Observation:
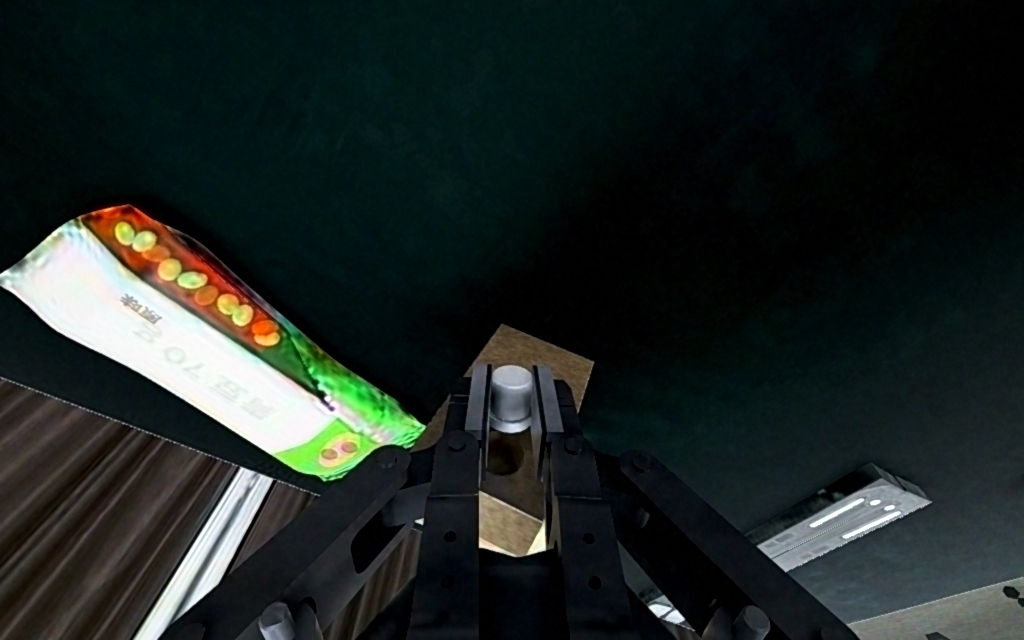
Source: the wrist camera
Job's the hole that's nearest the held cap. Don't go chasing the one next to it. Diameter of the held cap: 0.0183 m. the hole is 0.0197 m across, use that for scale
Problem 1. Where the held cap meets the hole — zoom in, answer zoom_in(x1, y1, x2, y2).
zoom_in(420, 350, 580, 510)
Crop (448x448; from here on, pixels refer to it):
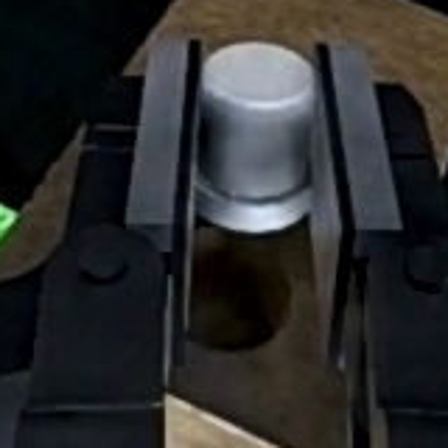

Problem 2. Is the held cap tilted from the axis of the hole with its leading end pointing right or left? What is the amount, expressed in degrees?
11 deg right

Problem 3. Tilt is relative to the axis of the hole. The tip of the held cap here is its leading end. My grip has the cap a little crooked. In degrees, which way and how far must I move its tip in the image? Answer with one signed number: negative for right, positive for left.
11°

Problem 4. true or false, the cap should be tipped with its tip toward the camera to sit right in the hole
false

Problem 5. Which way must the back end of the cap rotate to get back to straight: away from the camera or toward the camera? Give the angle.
Toward the camera, 8°

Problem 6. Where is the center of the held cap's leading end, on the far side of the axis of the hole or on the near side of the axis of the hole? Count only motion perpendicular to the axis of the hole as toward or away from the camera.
Far side

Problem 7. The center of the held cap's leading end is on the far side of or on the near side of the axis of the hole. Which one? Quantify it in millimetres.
8 mm to the far side

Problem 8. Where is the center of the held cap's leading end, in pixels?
(249, 187)

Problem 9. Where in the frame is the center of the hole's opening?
(222, 286)

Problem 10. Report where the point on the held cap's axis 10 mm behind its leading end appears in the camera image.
(254, 127)

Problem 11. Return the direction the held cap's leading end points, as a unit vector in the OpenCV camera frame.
[-0.07, 0.90, 0.44]

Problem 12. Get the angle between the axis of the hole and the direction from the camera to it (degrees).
37

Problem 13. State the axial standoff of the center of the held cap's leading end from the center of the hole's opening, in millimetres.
12

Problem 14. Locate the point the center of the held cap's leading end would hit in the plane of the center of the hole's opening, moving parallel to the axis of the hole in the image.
(230, 241)

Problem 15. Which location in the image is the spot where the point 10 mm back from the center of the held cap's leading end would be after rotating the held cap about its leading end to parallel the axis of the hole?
(265, 138)
